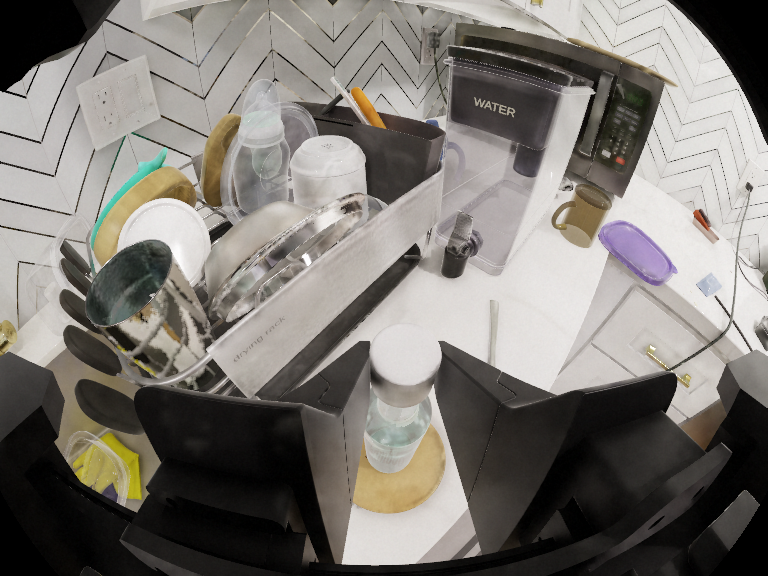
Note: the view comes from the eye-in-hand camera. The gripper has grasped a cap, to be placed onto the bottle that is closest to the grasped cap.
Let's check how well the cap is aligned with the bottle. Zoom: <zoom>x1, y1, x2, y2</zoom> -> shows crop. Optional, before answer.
<zoom>330, 320, 470, 460</zoom>
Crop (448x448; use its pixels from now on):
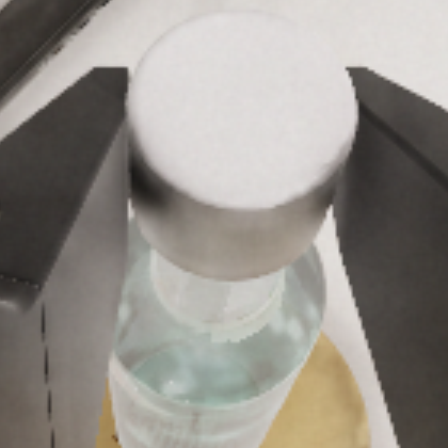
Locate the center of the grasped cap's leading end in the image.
[229, 188]
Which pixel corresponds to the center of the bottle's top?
[226, 222]
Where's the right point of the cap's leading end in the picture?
[328, 203]
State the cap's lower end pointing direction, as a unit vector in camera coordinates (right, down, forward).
[-0.01, 0.66, 0.75]
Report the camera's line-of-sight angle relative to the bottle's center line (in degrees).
23.4°
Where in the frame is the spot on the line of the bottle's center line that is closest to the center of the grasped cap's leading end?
[236, 165]
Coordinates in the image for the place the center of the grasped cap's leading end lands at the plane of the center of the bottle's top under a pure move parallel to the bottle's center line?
[220, 243]
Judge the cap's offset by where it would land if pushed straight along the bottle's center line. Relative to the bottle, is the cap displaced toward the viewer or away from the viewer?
Toward the viewer
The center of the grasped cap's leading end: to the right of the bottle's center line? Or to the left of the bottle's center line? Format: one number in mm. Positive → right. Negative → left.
0
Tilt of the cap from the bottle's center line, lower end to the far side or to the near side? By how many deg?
Far side, 1.4°
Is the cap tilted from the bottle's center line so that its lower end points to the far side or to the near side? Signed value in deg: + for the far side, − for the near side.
1.4
